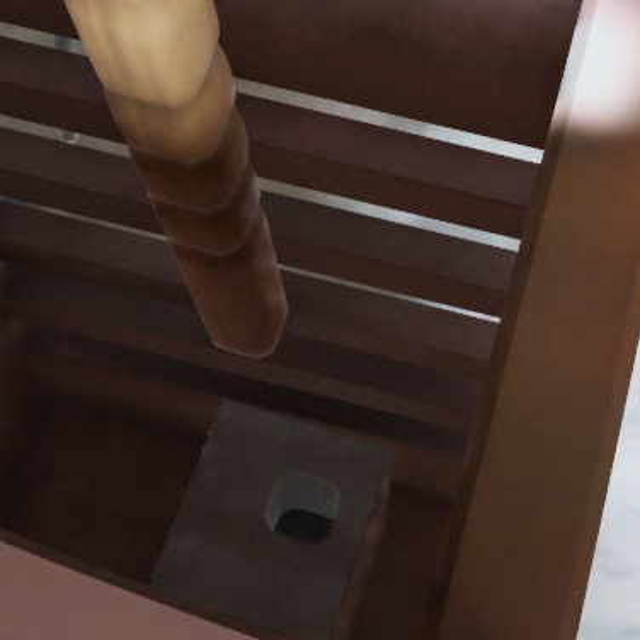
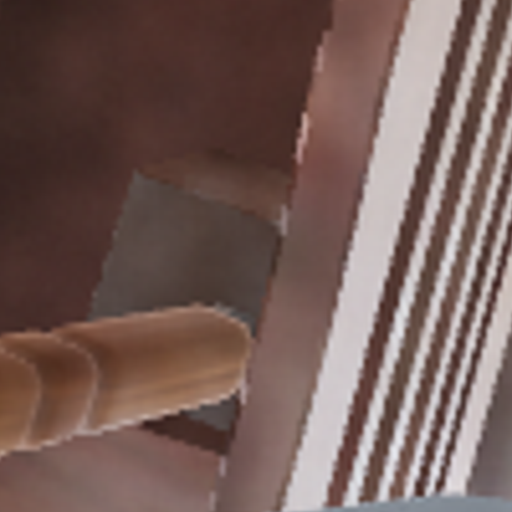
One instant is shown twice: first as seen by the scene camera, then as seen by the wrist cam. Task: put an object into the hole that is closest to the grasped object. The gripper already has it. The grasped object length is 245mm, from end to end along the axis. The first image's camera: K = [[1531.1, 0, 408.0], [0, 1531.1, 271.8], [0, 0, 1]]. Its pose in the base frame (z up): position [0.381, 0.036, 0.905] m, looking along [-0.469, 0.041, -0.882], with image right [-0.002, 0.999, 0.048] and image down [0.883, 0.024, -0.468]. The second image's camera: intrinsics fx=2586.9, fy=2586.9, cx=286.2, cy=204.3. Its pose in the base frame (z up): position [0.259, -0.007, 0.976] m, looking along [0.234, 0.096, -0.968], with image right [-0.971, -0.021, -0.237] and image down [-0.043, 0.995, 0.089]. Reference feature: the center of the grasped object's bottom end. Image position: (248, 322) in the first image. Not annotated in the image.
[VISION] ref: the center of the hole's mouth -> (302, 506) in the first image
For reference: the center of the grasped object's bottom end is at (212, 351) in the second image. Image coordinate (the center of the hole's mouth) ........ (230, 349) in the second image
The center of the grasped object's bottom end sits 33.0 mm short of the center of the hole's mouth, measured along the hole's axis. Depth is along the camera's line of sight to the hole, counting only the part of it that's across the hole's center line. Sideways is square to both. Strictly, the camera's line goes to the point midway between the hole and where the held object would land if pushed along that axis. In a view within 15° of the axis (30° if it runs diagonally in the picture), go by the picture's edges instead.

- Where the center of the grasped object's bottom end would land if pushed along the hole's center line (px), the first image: (261, 446)
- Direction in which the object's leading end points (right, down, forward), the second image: [0.38, -0.03, 0.93]
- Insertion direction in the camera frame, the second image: [0.24, -0.09, 0.97]
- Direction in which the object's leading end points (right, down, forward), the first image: [0.00, 0.33, 0.94]
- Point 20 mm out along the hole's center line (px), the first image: (299, 441)

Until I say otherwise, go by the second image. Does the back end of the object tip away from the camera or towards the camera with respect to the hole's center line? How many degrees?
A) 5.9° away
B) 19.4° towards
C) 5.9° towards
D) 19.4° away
A

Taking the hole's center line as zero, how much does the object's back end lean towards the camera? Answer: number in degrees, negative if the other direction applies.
-5.9
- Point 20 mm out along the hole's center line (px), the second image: (172, 382)

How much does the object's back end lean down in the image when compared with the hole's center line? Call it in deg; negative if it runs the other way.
-6.8
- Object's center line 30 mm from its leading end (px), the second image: (46, 386)
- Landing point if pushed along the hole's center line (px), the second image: (303, 302)

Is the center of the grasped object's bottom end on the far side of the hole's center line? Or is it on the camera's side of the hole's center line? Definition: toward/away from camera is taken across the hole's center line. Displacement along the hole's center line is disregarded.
Camera's side

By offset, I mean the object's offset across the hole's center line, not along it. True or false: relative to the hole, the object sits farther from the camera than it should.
False
